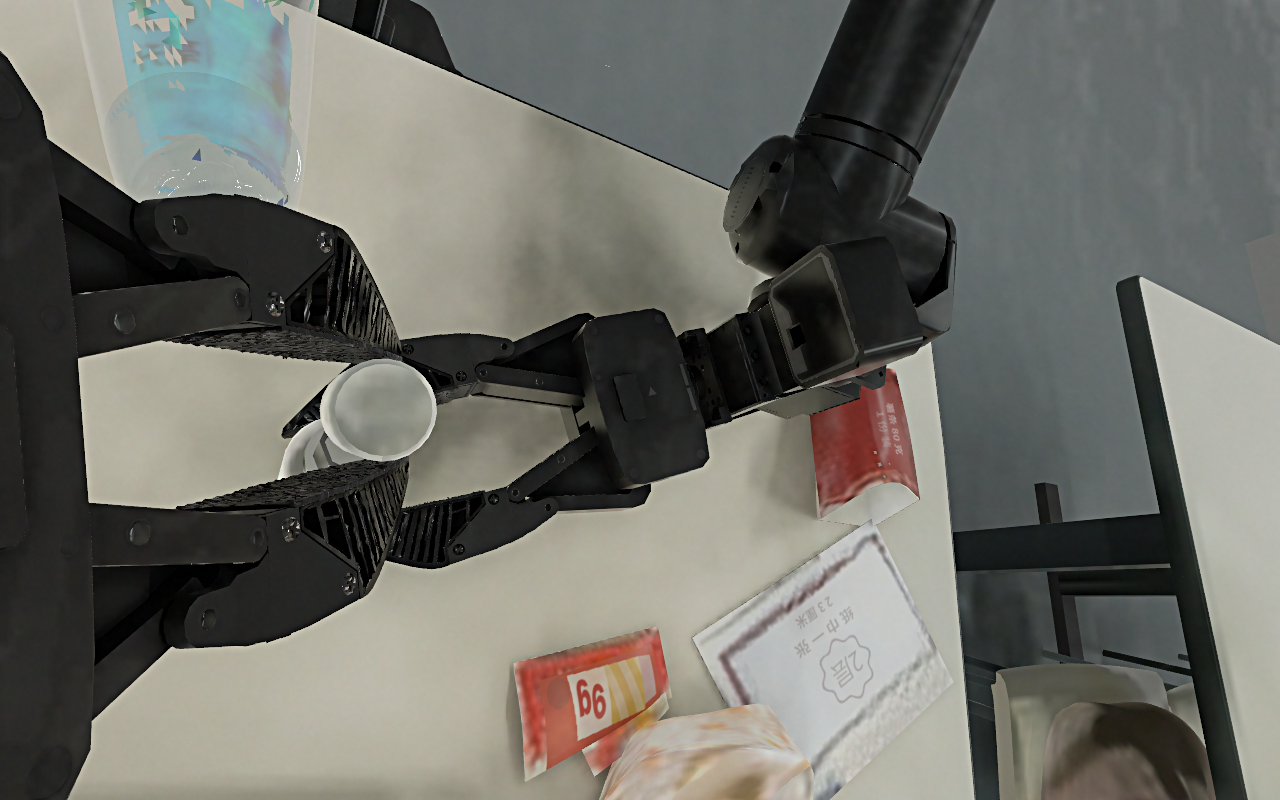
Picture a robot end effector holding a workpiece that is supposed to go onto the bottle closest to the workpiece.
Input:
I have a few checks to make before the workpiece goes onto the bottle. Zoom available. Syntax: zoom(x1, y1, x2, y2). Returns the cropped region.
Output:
zoom(240, 370, 440, 570)
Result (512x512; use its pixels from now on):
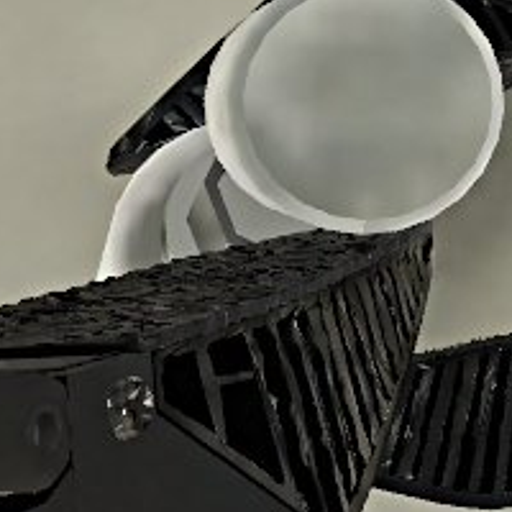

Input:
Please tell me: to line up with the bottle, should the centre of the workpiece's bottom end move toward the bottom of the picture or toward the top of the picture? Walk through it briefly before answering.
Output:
Leading end at (334, 104), bottle at (297, 185)
Gap along the axis ≈ 30.0 mm
Pushed straight on, it lands at (296, 163)
Its miss has a component of 21.7 px toward the top of the picture
Scale that way ≈ 7.55 px/mm
Offset = 21.7 / 7.55 = 2.9 mm
=> Down

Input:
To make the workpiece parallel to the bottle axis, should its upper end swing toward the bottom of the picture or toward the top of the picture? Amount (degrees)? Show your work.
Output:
Leading end at (334, 104)
20 mm back along its center line: (362, 102)
If it were straight, that would be at (365, 56)
The difference has a component of 44.7 px toward the bottom of the picture
At about 9.1 px/mm, that's 44.7 / 9.1 = 4.9 mm
Its upper end leans asin(4.9 / 20) = 14° that way, so its leading end points toward the top of the picture
=> Up, 14 degrees
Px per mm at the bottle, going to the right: 8.3
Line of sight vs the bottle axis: 15 degrees
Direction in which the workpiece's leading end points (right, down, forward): [-0.50, 0.02, 0.87]
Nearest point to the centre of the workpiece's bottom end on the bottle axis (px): (335, 128)
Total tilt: 14 degrees
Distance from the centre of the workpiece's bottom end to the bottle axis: 2.9 mm
